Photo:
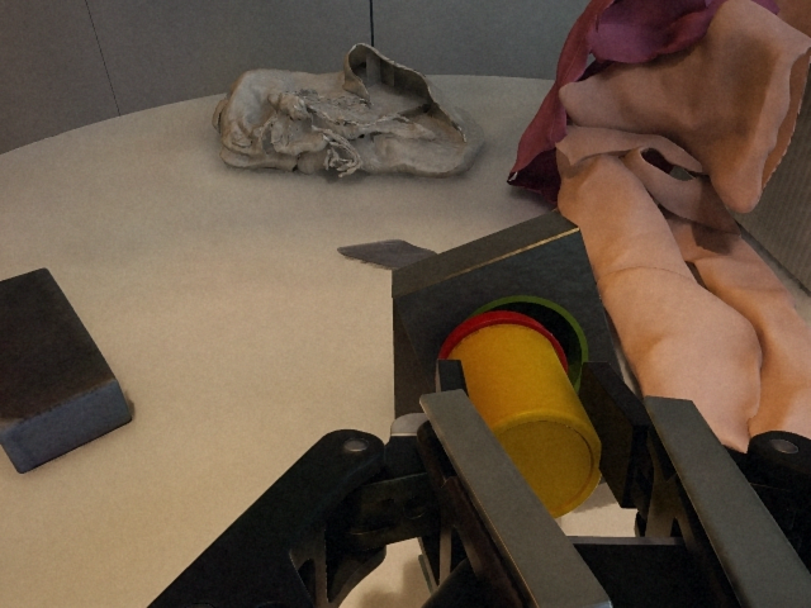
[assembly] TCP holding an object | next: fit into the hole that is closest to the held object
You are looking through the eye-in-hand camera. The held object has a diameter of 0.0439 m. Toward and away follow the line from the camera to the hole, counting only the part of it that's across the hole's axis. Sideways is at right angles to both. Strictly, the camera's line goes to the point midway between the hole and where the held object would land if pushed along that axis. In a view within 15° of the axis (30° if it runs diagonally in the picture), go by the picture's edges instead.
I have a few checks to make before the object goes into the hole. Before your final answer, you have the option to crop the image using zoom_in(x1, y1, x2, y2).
zoom_in(380, 270, 670, 560)
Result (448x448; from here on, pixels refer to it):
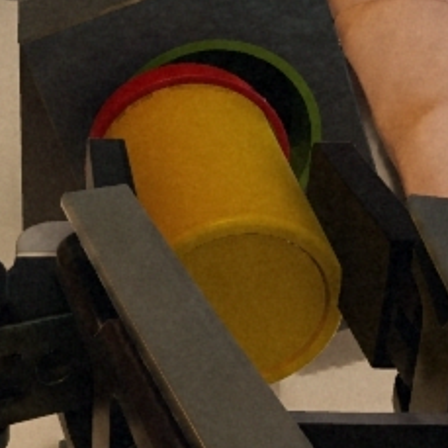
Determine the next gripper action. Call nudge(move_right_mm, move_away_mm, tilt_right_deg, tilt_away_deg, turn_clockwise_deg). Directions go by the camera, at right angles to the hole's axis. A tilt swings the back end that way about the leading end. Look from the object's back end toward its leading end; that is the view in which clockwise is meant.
nudge(6.8, 3.1, 1, -4, 0)
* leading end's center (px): x=180, y=147
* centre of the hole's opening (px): x=211, y=144
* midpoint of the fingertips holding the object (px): x=216, y=188
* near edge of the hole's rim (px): x=174, y=58
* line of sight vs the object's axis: 30.1°
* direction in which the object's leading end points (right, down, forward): [-0.03, -0.38, 0.92]
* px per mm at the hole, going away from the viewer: 4.0
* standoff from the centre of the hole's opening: 1.9 mm
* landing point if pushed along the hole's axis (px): x=178, y=144
